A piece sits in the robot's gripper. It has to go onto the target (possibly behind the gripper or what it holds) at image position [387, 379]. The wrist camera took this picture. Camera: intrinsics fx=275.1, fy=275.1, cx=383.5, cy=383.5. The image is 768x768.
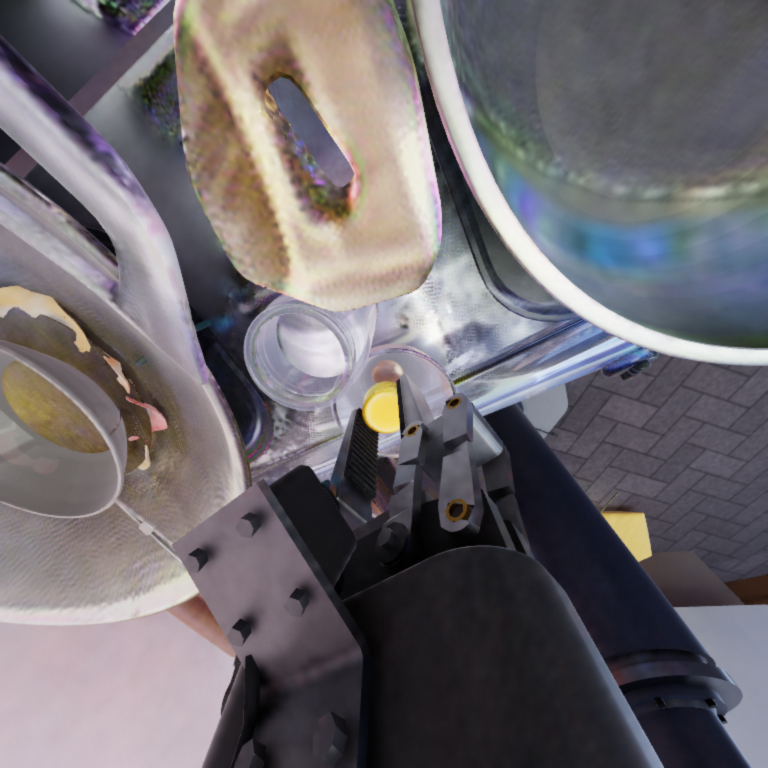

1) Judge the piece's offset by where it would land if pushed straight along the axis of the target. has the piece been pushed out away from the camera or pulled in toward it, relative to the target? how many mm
pushed out away from the camera, 3.7 mm
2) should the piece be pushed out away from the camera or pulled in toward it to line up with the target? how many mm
pulled in toward the camera, 3.7 mm
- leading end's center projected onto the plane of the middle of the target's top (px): [388, 383]
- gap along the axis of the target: 29.1 mm
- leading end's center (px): [386, 402]
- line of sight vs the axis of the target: 25 degrees
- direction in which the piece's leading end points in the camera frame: [-0.03, -0.42, 0.91]
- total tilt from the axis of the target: 4 degrees
